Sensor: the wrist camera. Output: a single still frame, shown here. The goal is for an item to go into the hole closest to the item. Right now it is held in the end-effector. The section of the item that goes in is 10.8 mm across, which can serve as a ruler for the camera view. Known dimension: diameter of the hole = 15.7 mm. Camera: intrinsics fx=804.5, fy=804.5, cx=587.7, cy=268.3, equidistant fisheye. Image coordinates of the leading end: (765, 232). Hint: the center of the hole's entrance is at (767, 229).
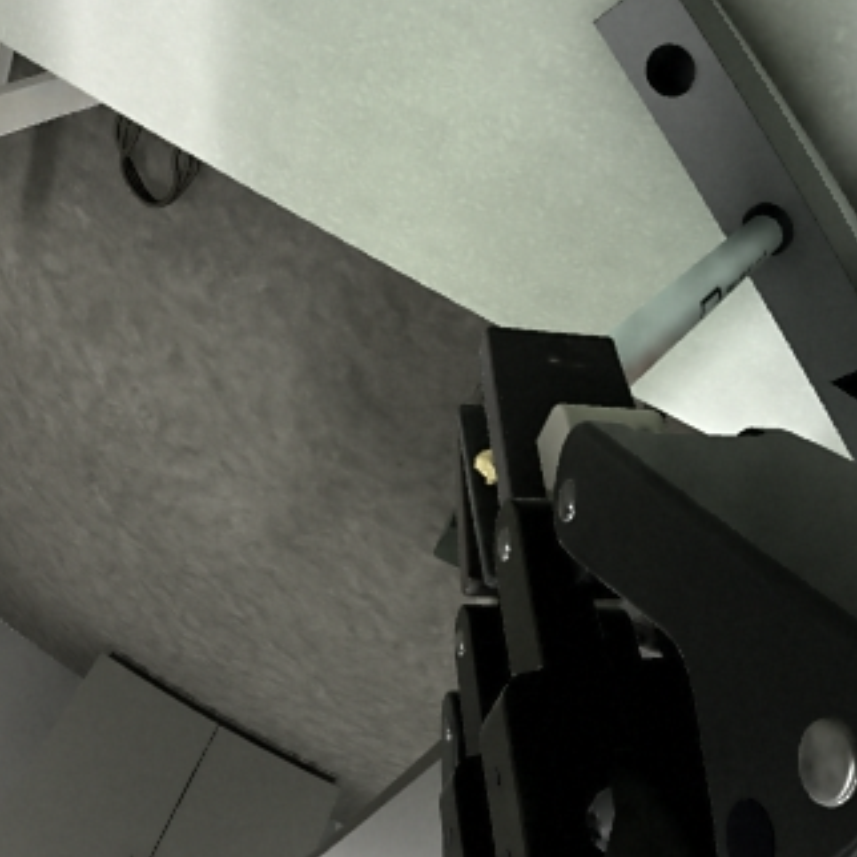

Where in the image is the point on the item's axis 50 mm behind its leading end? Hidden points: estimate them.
(695, 294)

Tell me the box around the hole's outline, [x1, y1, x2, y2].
[741, 202, 793, 255]

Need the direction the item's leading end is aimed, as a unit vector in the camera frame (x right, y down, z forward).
[0.51, -0.32, 0.80]

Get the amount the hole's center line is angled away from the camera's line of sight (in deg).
22 degrees

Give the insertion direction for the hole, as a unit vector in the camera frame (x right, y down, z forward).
[0.47, -0.31, 0.83]

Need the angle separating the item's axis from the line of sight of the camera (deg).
25 degrees

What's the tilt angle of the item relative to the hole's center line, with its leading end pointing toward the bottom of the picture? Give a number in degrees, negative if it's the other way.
-1

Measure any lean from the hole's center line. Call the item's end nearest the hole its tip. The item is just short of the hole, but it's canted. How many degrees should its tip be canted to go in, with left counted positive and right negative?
+3°

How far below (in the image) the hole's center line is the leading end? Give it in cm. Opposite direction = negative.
-0.04

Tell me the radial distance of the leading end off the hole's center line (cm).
0.07 cm
